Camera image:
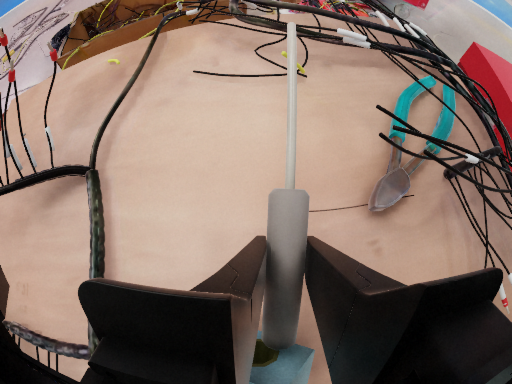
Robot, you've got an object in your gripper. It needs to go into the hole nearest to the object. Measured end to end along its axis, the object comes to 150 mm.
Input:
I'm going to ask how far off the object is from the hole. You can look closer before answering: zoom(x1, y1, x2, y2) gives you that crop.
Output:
zoom(140, 174, 350, 384)
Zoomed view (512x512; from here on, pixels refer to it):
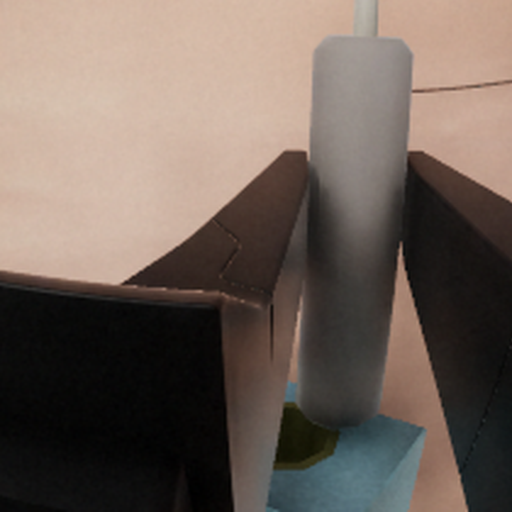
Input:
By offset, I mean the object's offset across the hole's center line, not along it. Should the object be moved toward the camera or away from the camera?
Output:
toward the camera
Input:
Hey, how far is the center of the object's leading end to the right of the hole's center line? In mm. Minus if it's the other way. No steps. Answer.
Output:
10.3
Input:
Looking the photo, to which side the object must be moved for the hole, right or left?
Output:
Left
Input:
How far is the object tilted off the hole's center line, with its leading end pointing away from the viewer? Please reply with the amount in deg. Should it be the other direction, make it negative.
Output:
1
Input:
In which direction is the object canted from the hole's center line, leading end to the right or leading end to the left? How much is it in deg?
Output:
Right, 1 deg
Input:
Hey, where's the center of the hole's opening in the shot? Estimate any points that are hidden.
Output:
(281, 433)
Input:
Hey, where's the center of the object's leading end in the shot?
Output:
(337, 411)
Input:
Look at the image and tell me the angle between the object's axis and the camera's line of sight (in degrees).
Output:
52 deg
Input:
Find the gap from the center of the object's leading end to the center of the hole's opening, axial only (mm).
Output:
0.4 mm
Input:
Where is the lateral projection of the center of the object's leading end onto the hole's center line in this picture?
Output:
(281, 431)
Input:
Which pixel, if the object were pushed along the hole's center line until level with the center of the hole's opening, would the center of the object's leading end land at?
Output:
(337, 412)
